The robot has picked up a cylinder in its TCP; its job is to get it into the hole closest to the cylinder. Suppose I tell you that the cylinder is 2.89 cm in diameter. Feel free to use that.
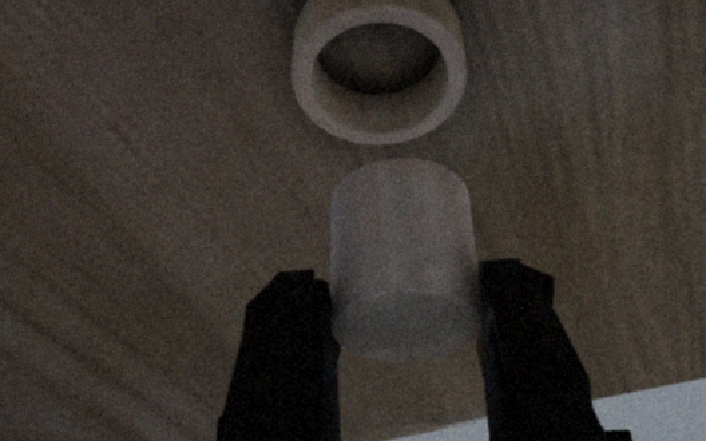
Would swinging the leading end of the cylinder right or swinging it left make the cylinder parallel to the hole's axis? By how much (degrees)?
0.4° left

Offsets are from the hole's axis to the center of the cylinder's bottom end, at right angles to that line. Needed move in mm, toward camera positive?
3 mm

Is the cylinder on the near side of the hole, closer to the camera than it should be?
No

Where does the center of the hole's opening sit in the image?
(379, 82)

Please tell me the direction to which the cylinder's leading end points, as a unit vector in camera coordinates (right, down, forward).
[-0.04, -0.84, 0.54]

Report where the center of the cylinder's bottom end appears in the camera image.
(400, 202)

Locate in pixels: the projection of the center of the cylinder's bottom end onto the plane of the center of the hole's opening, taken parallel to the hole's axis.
(392, 92)

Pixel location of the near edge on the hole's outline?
(375, 23)

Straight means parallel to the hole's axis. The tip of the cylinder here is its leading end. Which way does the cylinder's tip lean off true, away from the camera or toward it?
Toward

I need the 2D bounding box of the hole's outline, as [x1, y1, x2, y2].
[311, 24, 447, 132]

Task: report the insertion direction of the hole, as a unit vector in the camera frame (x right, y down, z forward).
[-0.05, -0.80, 0.60]
